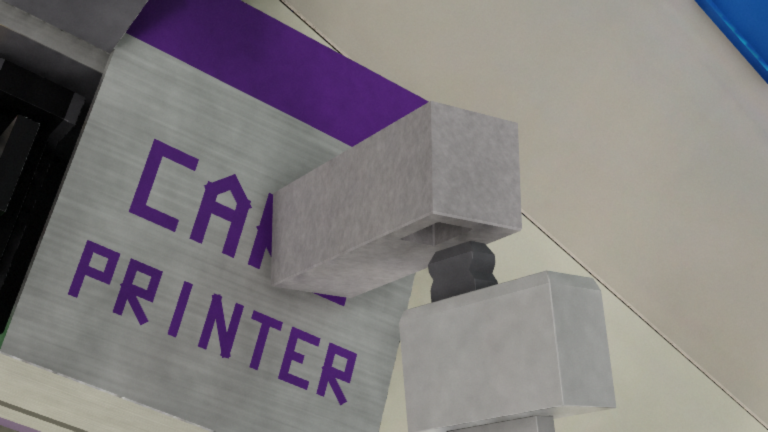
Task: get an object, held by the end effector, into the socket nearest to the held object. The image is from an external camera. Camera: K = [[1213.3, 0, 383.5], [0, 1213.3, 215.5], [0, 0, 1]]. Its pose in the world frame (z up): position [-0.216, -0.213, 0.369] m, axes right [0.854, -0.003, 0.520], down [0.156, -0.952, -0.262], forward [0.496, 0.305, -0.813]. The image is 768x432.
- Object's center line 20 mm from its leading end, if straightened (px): x=461, y=332
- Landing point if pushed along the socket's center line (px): x=459, y=231
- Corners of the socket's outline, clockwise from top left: x=398, y=239, x=438, y=221, x=474, y=228, x=434, y=245

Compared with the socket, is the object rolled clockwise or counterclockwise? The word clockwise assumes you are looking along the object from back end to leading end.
Clockwise
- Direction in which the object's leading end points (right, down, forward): [-0.08, -0.96, 0.27]
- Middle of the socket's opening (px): x=436, y=234

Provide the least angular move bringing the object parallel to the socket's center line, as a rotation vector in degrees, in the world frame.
[1, 0, -5]

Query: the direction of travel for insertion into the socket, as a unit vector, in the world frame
[0.00, 1.00, 0.00]
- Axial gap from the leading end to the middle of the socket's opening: 4 mm

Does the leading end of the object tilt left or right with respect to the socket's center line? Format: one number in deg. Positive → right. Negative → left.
-4
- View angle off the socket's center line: 73 deg

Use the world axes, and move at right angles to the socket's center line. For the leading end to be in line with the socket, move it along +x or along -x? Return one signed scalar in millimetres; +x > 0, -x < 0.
-4

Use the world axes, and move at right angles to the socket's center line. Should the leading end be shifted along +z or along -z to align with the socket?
-z

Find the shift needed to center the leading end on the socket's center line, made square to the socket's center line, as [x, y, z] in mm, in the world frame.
[-3.5, 0.0, -4.4]
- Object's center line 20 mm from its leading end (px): x=468, y=333
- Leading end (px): x=459, y=247

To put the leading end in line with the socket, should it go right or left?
Left

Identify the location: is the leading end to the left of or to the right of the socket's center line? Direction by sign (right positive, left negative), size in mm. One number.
+5

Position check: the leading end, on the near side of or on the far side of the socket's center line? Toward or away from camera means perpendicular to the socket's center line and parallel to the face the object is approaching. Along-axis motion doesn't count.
Near side
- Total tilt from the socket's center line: 5 deg
